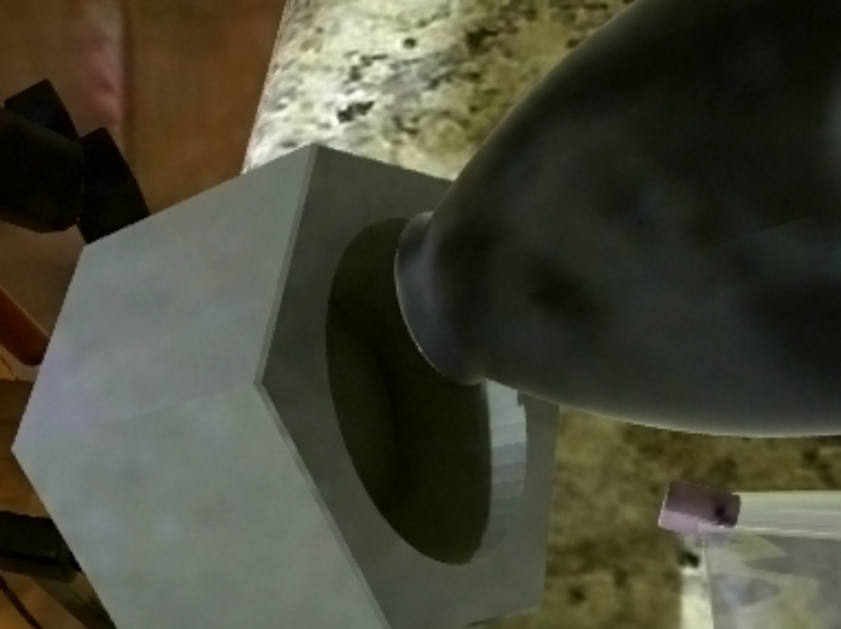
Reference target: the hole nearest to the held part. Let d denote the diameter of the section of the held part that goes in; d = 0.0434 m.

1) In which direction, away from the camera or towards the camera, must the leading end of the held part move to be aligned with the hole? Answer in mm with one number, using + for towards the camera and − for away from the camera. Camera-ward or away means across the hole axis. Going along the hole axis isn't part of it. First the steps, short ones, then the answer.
Leading end at (443, 300), hole at (436, 387)
Gap along the axis ≈ 2.8 mm
Pushed straight in, it lands at (425, 305)
Its miss has a component of 11.6 px away from the camera
Scale that way ≈ 3.83 px/mm
Offset = 11.6 / 3.83 = 3.0 mm
Final answer: 3.0

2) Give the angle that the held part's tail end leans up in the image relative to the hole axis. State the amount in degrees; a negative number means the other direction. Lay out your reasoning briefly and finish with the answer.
Leading end at (443, 300)
30 mm back along its center line: (664, 230)
If it were straight, that would be at (665, 234)
The difference has a component of 4.0 px up in the image
At about 8.53 px/mm, that's 4.0 / 8.53 = 0.5 mm
Its tail end leans asin(0.5 / 30) = 1° that way, so its leading end points down in the image
Final answer: 1

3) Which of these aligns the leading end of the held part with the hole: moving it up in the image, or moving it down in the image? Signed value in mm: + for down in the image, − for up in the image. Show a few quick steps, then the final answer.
Leading end at (443, 300), hole at (436, 387)
Gap along the axis ≈ 2.8 mm
Pushed straight in, it lands at (425, 305)
Its miss has a component of 81.9 px up in the image
Scale that way ≈ 7.3 px/mm
Offset = 81.9 / 7.3 = 11.2 mm
Final answer: 11.2
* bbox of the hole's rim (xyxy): [326, 217, 526, 565]
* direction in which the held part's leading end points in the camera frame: [-0.68, 0.21, 0.71]
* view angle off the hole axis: 59°
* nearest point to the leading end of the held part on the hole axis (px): (454, 383)
